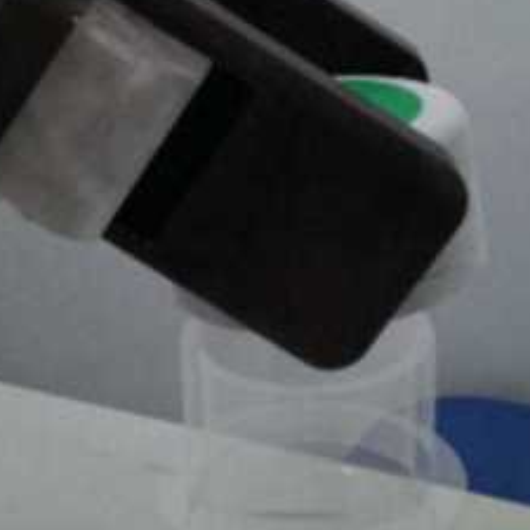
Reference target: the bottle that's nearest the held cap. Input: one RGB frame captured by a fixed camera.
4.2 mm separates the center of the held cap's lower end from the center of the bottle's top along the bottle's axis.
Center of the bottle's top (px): (307, 331)
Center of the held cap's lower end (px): (326, 267)
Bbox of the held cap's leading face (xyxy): [169, 210, 486, 335]
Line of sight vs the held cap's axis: 68°
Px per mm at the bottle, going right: 10.0
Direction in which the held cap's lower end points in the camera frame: [0.12, 0.95, 0.29]
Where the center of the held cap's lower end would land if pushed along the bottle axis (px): (327, 304)
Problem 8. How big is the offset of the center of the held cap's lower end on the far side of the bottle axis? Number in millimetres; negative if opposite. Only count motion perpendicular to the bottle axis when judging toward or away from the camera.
6.2
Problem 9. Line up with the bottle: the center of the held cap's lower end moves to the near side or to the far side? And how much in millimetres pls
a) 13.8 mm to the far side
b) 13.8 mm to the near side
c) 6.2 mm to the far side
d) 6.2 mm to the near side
d
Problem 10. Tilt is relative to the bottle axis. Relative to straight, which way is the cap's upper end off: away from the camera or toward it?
Its upper end is off away from the camera.
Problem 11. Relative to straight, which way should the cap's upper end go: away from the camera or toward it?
Its upper end should go toward the camera.
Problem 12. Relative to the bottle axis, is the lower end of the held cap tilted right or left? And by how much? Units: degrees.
6° right
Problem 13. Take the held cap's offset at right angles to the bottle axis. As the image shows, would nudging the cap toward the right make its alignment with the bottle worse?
Yes
